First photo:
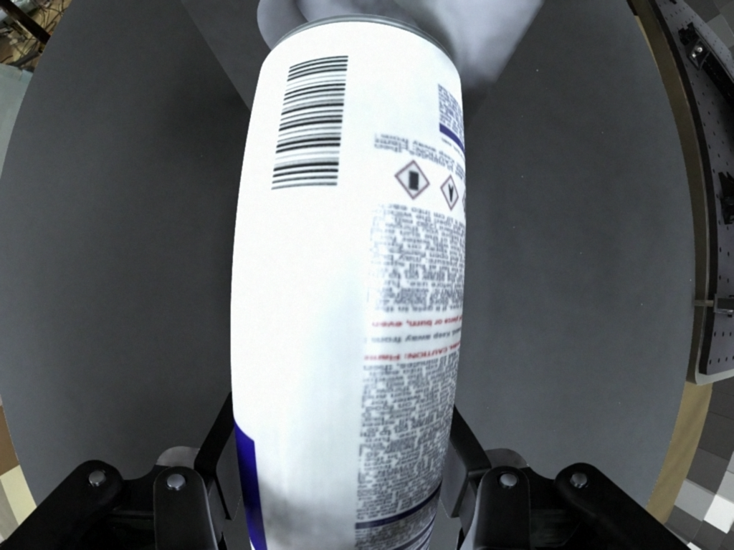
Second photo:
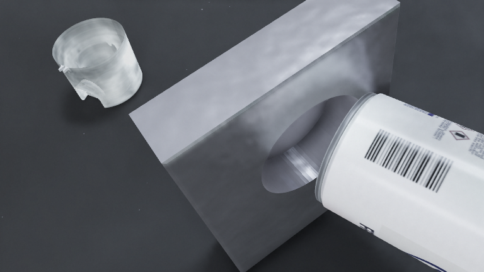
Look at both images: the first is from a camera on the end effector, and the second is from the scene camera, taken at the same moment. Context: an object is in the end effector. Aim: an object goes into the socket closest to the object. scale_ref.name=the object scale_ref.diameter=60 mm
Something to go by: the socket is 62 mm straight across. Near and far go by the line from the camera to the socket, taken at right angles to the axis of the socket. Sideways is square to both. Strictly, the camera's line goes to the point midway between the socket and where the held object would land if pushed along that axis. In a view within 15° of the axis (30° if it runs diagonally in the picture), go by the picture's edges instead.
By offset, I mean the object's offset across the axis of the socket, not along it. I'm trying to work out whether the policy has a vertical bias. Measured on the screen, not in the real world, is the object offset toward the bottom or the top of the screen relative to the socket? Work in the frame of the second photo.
Top
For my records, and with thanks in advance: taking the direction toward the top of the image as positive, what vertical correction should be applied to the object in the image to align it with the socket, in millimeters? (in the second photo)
-11 mm
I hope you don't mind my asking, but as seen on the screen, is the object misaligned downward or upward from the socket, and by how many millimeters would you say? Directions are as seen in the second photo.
Upward, 11 mm
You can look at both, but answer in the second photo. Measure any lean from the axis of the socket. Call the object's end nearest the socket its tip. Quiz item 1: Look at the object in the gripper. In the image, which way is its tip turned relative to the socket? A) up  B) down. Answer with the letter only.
B
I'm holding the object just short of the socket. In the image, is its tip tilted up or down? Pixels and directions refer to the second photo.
Down
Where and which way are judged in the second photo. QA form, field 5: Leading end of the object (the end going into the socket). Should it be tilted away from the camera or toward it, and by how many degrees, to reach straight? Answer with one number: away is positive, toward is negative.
9°
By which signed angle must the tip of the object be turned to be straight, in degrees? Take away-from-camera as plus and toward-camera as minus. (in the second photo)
+9°
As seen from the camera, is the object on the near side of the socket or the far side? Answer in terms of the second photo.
far
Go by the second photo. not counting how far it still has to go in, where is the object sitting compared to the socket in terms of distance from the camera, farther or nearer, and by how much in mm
farther, 4 mm
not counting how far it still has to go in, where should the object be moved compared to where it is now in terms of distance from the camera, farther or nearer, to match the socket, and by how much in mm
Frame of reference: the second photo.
nearer, 4 mm
